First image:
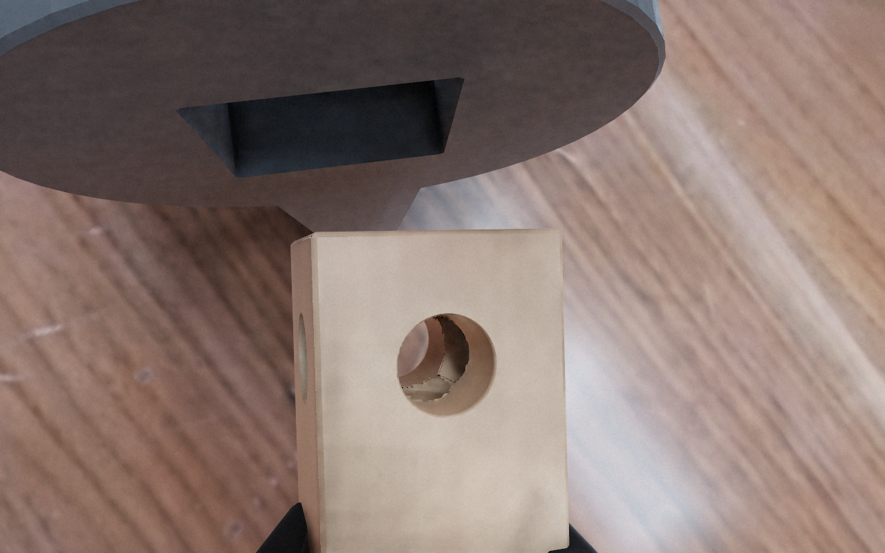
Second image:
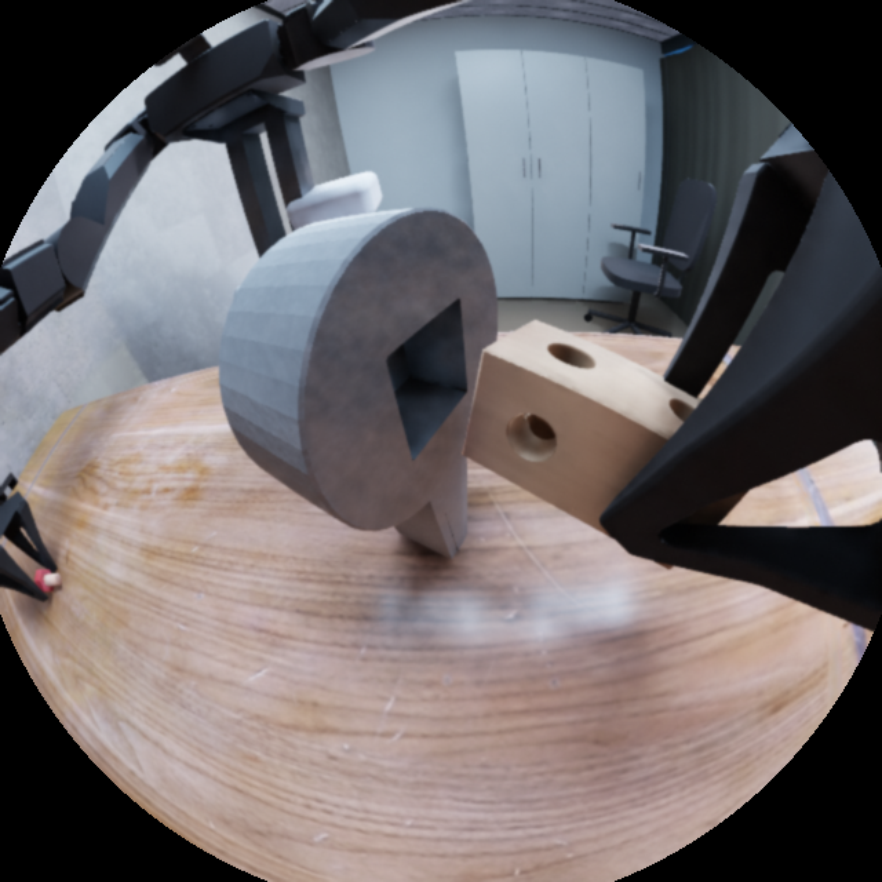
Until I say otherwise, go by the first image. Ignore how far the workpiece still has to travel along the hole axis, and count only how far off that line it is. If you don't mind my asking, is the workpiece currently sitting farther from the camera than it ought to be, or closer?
farther
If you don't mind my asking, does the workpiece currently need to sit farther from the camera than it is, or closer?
closer
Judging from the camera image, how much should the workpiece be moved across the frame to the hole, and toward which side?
8.4 mm toward the left
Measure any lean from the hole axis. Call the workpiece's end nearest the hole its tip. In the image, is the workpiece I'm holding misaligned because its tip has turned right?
Yes
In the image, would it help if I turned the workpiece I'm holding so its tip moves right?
No
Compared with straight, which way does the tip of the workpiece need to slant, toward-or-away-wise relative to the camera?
Away from the camera
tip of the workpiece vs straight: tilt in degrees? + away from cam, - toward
-7°
